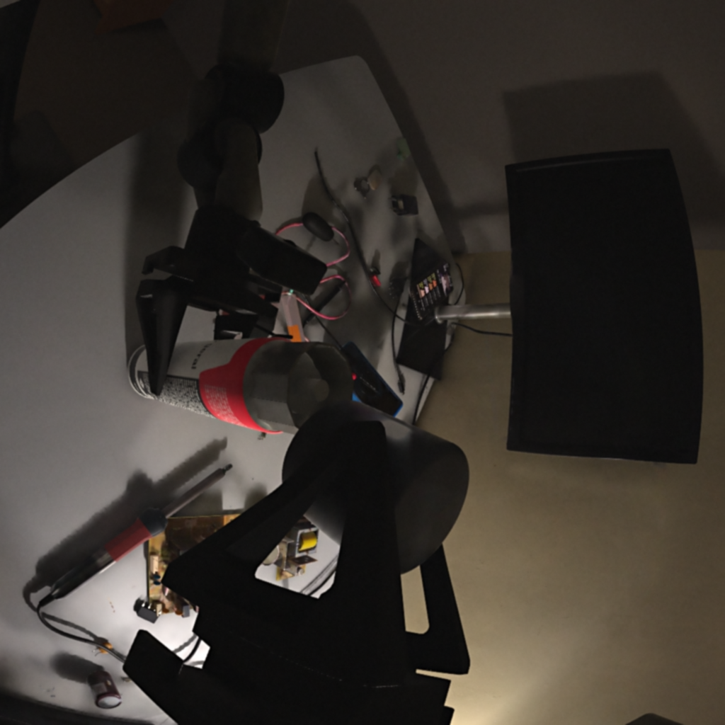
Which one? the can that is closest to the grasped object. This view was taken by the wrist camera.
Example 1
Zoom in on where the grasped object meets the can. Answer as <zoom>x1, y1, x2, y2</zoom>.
<zoom>140, 270, 540, 670</zoom>
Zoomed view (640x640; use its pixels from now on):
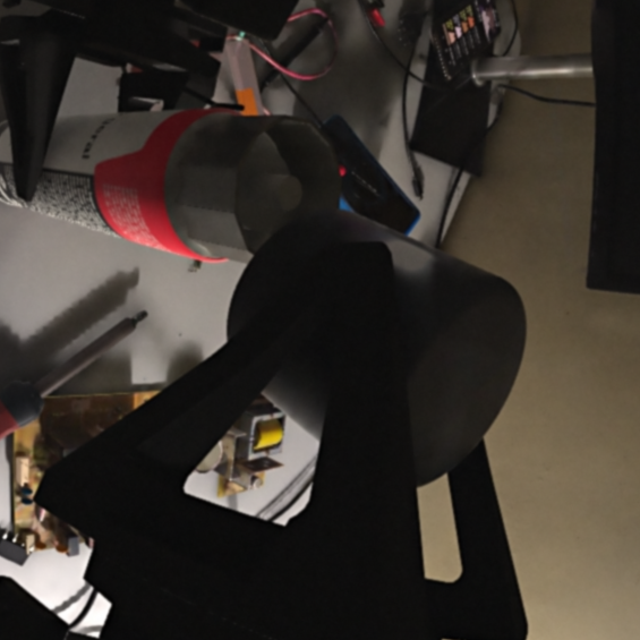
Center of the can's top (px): [293, 193]
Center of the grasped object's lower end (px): [314, 305]
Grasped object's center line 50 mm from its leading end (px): [461, 394]
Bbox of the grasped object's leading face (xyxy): [227, 208, 387, 392]
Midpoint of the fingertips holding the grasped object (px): [406, 311]
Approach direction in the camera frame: [-0.79, -0.02, 0.61]
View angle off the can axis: 46.8°
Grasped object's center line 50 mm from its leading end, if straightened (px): [488, 343]
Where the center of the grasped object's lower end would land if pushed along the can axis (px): [256, 290]

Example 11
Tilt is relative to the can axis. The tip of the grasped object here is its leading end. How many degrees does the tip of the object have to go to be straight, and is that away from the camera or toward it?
6.7°, toward the camera

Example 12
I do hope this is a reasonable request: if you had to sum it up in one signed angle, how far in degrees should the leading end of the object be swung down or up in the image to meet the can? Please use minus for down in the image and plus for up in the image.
-13.0°

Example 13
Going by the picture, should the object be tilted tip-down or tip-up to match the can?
tip-down

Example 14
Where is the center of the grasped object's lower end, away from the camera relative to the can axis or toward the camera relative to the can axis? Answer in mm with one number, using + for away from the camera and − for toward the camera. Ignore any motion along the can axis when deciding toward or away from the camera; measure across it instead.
-8

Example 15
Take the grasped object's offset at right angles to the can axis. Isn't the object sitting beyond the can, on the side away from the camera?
No
